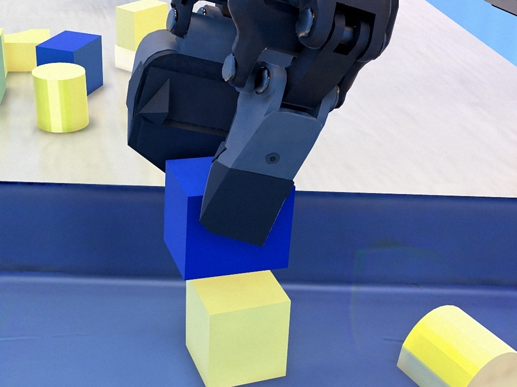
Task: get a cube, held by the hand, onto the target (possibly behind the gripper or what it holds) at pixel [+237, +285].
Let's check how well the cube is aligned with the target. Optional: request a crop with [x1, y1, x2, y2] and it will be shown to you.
[100, 167, 320, 387]
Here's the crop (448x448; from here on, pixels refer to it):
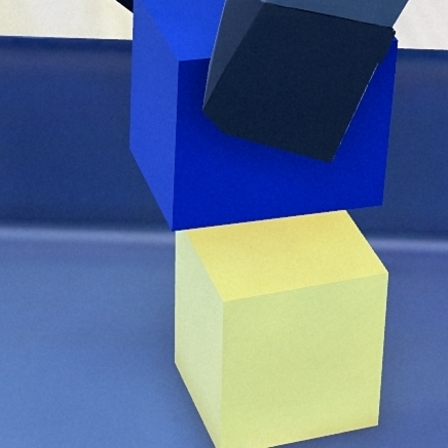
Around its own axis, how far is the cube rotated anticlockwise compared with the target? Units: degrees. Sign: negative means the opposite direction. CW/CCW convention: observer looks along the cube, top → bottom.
-1
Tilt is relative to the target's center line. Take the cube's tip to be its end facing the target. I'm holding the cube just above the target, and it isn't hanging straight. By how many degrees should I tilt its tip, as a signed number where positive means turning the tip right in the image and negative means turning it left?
2°
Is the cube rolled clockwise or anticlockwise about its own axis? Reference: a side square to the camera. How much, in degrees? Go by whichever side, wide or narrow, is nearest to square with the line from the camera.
Anticlockwise, 19°
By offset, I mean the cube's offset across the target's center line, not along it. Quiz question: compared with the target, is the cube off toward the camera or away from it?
Away from it
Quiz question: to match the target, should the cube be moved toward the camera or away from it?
Toward it
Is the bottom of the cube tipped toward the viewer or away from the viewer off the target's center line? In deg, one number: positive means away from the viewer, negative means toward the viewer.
0
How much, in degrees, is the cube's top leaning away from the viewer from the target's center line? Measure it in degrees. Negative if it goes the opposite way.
0
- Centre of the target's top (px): (279, 241)
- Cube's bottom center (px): (253, 176)
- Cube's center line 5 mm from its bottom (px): (255, 150)
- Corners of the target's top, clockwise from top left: (173, 212), (330, 188), (389, 272), (222, 301)
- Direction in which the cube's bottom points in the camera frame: [-0.07, 0.89, 0.44]
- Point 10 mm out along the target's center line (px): (281, 190)
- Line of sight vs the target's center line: 57°
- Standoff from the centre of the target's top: 10 mm
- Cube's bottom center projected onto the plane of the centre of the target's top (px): (252, 229)
